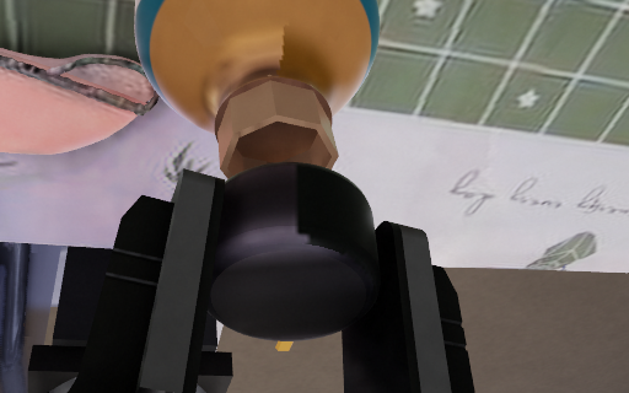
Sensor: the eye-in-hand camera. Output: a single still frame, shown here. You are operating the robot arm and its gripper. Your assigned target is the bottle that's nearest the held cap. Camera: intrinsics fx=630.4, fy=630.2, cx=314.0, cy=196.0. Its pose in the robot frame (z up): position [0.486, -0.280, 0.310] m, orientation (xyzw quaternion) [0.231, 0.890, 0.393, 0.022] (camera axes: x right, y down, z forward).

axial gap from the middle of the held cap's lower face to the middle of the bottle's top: 20.0 mm
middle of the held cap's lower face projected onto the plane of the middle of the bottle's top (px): (277, 143)
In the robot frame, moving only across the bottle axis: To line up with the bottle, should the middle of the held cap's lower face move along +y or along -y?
+y
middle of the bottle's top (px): (279, 162)
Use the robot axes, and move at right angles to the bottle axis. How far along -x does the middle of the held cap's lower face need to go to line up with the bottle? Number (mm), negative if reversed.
-2.1
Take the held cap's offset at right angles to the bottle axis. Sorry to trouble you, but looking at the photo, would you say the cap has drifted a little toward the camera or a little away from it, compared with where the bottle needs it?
toward
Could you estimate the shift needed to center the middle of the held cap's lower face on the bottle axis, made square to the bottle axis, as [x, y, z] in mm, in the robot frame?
[2.1, 4.7, 0.0]
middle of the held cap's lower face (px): (288, 216)
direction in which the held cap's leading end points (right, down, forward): [-0.03, -0.72, 0.69]
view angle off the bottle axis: 43°
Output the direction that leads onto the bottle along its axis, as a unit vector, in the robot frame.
[0.00, 0.00, -1.00]
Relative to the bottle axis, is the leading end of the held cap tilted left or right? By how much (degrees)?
right, 6°
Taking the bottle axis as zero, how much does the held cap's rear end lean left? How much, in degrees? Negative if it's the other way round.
6
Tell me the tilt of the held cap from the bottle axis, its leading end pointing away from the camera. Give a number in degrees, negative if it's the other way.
0
